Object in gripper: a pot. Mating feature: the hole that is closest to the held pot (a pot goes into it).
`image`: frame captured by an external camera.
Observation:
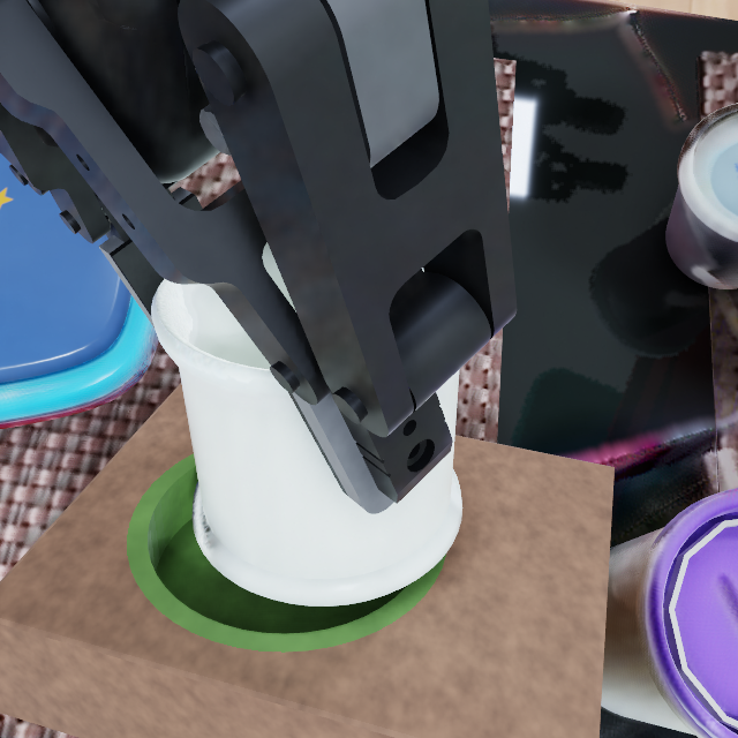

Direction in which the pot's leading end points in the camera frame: [0.01, 0.83, 0.56]
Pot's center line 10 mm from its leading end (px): (326, 475)
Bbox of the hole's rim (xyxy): [147, 440, 427, 633]

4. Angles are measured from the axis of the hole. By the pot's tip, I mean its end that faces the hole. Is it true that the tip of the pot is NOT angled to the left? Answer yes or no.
yes
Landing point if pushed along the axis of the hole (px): (327, 514)

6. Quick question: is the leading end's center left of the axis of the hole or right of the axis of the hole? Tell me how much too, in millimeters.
Right, 9 mm
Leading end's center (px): (328, 505)
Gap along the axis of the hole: 3 mm

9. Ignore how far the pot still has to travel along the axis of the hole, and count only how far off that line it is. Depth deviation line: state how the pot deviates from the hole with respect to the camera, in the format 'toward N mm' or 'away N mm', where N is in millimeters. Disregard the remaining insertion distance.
away 3 mm

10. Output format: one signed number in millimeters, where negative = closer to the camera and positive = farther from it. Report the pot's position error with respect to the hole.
3
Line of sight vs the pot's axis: 47°
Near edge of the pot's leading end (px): (330, 611)
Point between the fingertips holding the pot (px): (297, 392)

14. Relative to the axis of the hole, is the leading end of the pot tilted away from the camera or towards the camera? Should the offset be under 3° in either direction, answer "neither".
neither
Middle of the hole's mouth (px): (290, 523)
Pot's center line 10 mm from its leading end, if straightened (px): (328, 474)
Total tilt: 4°
